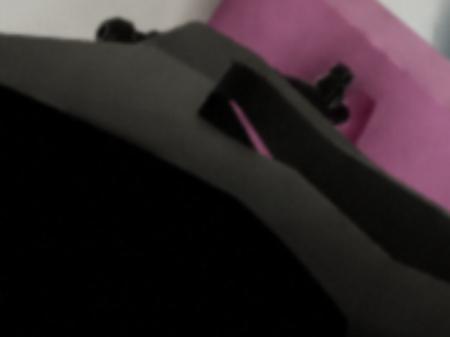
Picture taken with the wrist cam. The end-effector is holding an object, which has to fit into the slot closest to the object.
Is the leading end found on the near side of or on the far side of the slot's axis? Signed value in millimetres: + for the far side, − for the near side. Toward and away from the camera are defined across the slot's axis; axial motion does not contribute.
-2
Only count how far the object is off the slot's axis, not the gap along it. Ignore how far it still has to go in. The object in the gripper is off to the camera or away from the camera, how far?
To the camera, 2 mm.
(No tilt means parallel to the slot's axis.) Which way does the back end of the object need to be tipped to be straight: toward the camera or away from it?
The back end needs to be tipped toward the camera.
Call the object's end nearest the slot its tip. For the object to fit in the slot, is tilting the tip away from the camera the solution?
Yes
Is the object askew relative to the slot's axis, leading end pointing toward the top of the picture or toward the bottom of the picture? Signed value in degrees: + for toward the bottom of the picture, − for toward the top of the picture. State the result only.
19.5
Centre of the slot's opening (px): [340, 131]
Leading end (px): [341, 114]
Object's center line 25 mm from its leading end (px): [262, 87]
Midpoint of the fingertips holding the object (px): [205, 64]
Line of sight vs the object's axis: 40.7°
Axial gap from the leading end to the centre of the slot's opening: 2 mm
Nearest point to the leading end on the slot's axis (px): [336, 132]
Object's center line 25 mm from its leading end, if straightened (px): [281, 127]
